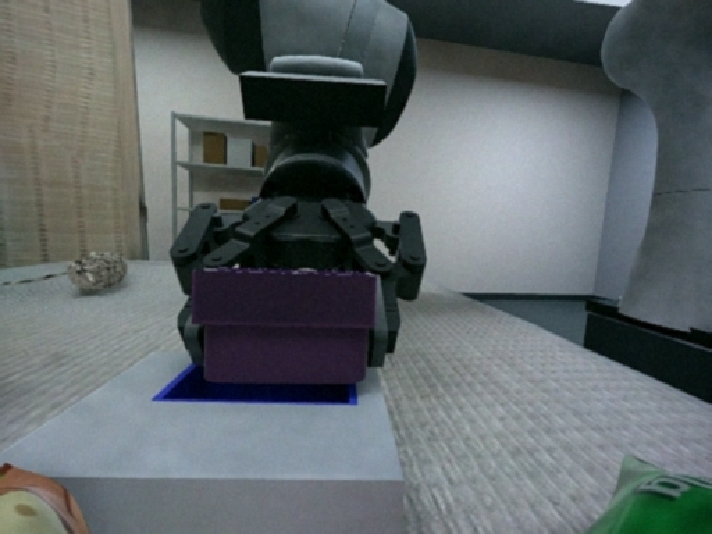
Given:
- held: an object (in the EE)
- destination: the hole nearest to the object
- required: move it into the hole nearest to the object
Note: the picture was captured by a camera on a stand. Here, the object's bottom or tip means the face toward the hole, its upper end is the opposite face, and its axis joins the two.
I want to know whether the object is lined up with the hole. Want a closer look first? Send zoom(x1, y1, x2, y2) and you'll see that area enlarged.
zoom(40, 70, 430, 460)
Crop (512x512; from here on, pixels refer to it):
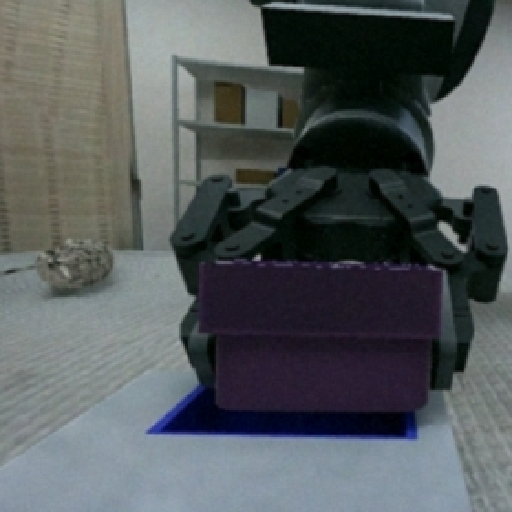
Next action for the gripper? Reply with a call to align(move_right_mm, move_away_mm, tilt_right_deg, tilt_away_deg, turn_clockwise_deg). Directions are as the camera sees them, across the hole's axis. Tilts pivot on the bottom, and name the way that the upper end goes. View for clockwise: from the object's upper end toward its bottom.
align(-8.3, 2.0, 0, -6, 1)
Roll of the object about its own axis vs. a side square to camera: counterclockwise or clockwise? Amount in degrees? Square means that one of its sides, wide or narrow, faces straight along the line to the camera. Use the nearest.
7° clockwise
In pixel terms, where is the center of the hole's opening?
(298, 405)
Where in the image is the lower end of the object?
(327, 393)
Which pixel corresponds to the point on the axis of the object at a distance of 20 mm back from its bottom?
(329, 327)
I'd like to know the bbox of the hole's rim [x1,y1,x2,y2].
[158, 380, 406, 437]
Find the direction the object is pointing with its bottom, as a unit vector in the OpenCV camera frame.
[-0.03, 1.00, 0.02]
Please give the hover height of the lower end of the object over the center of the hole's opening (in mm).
4.1
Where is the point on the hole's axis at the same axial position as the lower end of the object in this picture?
(299, 392)
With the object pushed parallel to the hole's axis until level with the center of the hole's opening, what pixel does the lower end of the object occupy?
(327, 406)
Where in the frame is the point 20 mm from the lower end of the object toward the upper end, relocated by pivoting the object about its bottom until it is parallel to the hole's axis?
(329, 329)
